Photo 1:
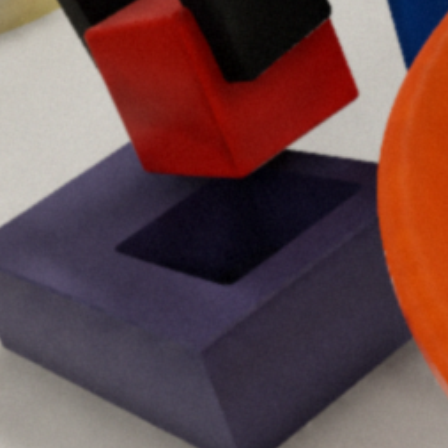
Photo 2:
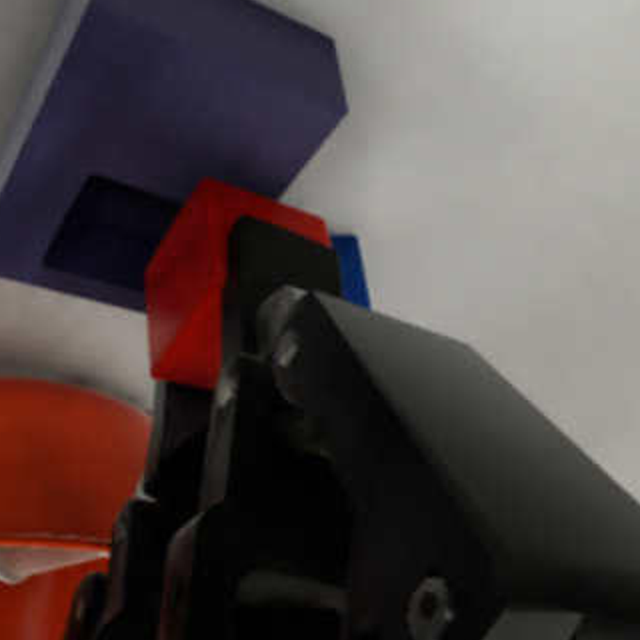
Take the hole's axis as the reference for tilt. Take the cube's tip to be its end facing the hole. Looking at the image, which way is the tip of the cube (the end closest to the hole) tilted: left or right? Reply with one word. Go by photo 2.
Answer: left
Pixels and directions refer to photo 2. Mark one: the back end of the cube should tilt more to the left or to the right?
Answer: left
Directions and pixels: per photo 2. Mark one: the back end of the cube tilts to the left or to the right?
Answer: right
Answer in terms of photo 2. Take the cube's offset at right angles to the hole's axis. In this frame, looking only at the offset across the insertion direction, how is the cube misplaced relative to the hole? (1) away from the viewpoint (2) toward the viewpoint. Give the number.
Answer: 2
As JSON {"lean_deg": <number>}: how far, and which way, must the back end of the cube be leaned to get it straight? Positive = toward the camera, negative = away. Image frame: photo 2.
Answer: {"lean_deg": -6}
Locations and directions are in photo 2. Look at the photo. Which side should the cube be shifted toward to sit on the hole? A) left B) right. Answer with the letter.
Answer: A
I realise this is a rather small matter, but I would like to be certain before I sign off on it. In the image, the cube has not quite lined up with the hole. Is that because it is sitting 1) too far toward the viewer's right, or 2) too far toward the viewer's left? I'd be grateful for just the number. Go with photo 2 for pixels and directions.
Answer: 1
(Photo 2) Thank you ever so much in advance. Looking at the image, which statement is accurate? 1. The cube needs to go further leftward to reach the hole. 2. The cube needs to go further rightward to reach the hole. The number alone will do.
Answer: 1
